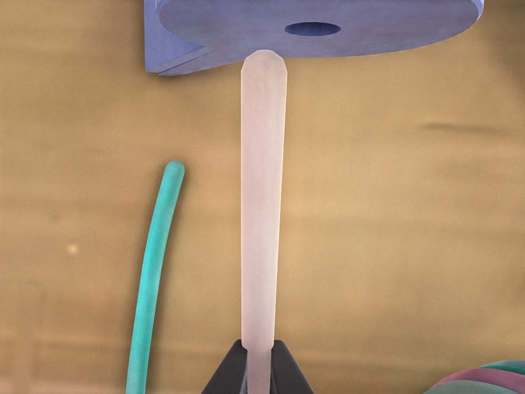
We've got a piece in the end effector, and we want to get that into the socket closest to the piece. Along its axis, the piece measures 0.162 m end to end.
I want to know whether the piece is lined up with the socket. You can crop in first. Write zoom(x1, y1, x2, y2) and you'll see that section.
zoom(110, 0, 380, 270)
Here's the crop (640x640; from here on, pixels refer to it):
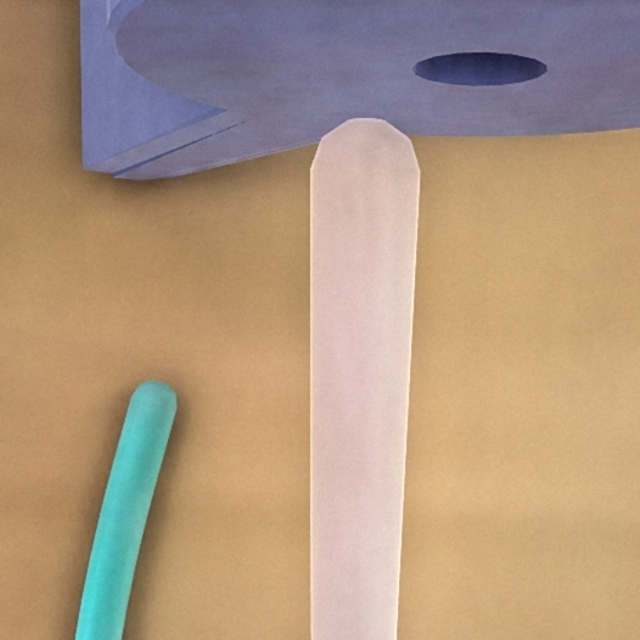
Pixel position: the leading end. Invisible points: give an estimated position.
(366, 121)
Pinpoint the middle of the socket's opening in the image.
(479, 70)
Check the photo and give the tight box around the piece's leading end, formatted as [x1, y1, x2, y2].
[319, 112, 413, 131]
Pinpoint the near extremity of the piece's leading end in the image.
(363, 131)
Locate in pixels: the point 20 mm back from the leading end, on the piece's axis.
(361, 386)
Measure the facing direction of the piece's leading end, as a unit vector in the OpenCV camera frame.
[0.02, -0.87, -0.50]
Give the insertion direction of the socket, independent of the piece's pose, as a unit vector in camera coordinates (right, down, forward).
[0.02, -0.99, -0.13]
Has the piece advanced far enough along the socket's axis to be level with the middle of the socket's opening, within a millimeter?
no
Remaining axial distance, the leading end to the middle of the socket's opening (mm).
4.7 mm
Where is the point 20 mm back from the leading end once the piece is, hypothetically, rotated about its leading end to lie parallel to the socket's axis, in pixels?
(360, 412)
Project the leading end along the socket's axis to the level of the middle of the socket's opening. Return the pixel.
(367, 49)
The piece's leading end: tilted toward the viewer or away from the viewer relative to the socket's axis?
toward
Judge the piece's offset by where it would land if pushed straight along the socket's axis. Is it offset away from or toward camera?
Toward
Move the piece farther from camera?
Yes
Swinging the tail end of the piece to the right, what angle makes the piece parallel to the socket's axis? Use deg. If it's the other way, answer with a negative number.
1
